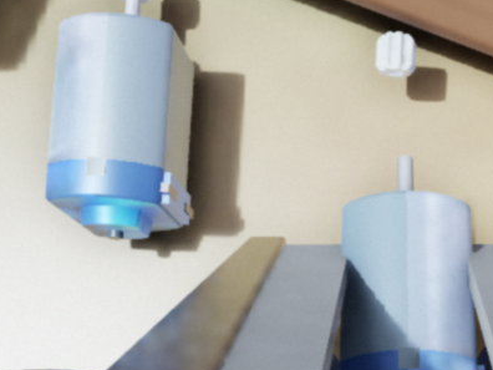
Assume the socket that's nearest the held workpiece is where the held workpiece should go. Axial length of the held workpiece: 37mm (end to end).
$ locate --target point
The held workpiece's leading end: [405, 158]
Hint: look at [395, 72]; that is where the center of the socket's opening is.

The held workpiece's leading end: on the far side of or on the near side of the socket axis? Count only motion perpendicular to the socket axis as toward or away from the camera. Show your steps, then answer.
Leading end at [405, 158], socket at [395, 72]
Gap along the axis ≈ 14.2 mm
Pushed straight in, it lands at [411, 48]
Its miss has a component of 25.7 px to the near side
Scale that way ≈ 2.96 px/mm
Offset = 25.7 / 2.96 = 8.7 mm
=> Near side

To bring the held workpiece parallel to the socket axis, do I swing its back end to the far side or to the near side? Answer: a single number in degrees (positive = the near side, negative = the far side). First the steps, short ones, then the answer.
If it were straight, the held workpiece would be seen about 73° from end-on
It's seen about 58° from end-on
Its back end leans 73 - 58 = 15° to the near side, so its leading end points to the far side
=> -15

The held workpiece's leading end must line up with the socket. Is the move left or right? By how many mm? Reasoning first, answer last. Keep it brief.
Leading end at [405, 158], socket at [395, 72]
Gap along the axis ≈ 14.2 mm
Pushed straight in, it lands at [411, 48]
Its miss has a component of 14.5 px right
Scale that way ≈ 7.76 px/mm
Offset = 14.5 / 7.76 = 1.9 mm
=> Left, 1.9 mm

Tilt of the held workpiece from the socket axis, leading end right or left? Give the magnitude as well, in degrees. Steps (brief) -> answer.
Leading end at [405, 158]
20 mm back along its center line: [407, 307]
If it were straight, that would be at [396, 319]
The difference has a component of 9.5 px right
At about 8.5 px/mm, that's 9.5 / 8.5 = 1.1 mm
Its back end leans asin(1.1 / 20) = 3° that way, so its leading end points left
=> Left, 3°
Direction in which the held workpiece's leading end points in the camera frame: [-0.01, -0.92, 0.40]
